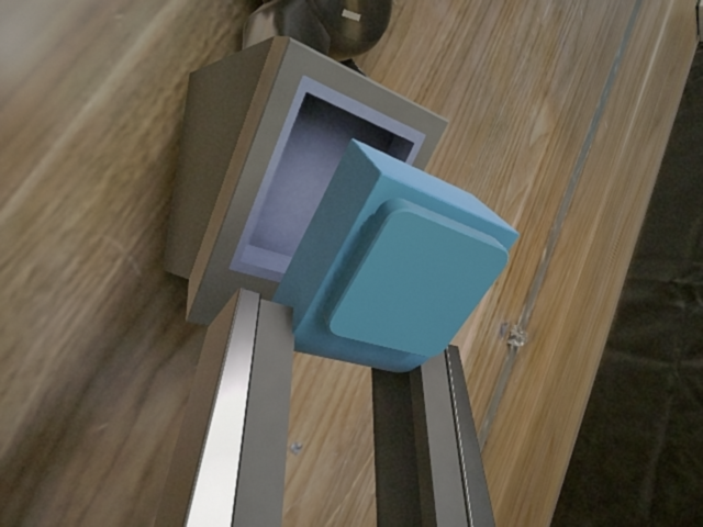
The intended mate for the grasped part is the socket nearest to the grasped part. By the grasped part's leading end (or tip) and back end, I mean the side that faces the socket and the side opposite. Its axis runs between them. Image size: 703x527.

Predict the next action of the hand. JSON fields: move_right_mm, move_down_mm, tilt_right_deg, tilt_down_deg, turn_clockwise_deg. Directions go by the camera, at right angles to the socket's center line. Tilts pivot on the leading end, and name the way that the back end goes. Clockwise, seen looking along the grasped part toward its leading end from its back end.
{"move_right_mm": -1.1, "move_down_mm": -3.2, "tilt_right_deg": 2, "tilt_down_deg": -4, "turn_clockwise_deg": -1}

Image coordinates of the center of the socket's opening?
(326, 202)

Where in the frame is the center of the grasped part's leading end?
(363, 260)

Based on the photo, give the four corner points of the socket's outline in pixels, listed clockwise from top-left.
(306, 91), (414, 143), (343, 289), (239, 261)

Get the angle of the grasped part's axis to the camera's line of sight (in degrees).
36°

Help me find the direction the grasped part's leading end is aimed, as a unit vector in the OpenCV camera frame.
[-0.24, -0.52, 0.82]

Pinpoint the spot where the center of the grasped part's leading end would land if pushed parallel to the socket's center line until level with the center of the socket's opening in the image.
(330, 212)

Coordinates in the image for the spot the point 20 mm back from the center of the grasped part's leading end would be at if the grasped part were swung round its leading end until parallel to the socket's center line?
(395, 308)
